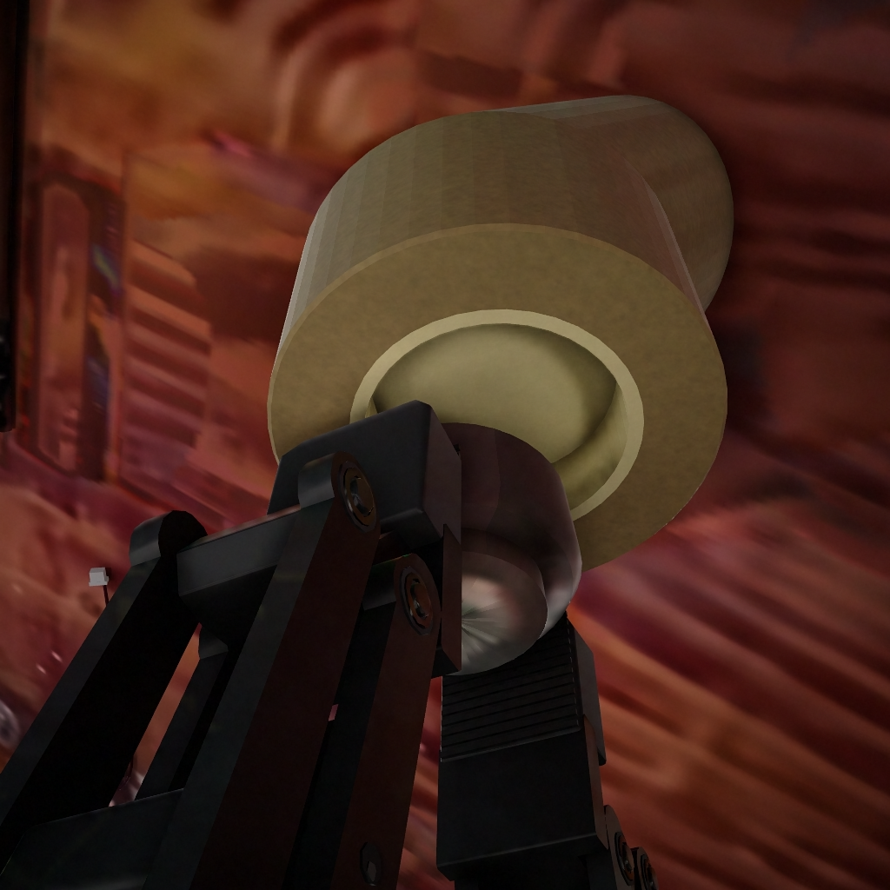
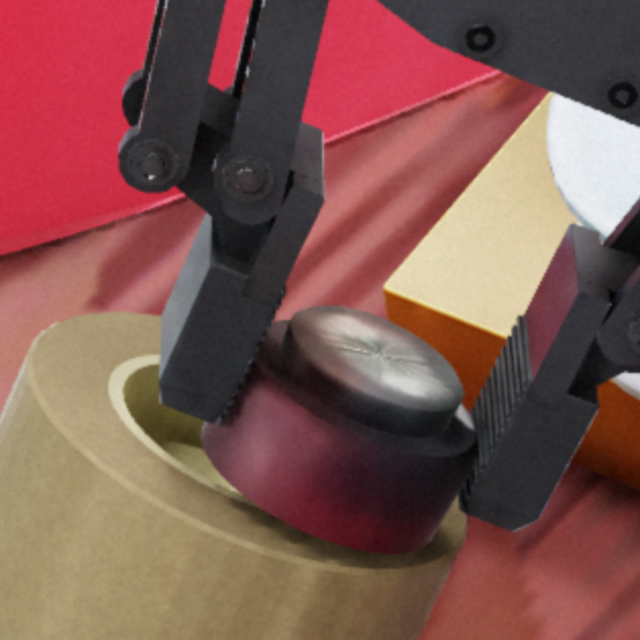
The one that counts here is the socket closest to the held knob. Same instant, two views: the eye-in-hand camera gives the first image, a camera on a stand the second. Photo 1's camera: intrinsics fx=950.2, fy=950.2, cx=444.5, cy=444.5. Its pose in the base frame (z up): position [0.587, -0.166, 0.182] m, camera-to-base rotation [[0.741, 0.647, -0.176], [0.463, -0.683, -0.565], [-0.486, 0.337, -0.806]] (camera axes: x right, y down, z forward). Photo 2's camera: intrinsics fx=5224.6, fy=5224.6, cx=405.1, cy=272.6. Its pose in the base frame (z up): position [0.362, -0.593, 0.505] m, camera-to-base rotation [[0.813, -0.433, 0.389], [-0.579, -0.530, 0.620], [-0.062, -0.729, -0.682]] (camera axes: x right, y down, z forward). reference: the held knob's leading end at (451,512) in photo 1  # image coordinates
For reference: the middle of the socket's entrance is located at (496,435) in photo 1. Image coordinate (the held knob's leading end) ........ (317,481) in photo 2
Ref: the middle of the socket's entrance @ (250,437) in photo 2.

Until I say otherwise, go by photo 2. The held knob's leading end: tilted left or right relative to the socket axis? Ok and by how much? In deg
Left, 1°
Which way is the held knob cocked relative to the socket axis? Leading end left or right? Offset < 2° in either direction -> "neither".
neither
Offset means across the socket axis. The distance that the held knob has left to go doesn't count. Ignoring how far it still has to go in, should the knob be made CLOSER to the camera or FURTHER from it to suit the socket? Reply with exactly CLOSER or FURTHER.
FURTHER
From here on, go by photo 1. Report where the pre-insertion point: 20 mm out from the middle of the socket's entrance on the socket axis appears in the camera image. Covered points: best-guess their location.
(502,558)
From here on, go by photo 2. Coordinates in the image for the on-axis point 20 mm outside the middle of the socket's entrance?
(317,288)
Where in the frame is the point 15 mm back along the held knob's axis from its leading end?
(371,369)
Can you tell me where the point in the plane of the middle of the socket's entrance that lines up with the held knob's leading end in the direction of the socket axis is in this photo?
(311,495)
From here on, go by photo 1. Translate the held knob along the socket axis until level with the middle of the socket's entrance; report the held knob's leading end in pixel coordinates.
(451,501)
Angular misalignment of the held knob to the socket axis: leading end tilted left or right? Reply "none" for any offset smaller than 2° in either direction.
none
